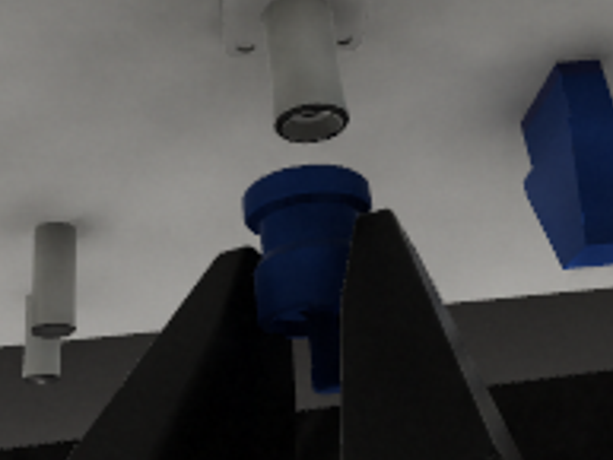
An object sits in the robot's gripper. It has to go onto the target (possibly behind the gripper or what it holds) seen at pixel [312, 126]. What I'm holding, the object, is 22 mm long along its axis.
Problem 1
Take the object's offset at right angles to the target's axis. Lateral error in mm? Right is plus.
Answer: -1.7 mm
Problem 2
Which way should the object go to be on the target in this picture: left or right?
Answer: right
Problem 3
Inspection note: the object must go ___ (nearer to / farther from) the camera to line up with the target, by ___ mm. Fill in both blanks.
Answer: Nearer to, 4.5 mm
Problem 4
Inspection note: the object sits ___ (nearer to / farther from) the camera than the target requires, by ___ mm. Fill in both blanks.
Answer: Farther from, 4.5 mm
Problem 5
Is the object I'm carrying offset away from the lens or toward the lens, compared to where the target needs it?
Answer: It's offset away from the lens.
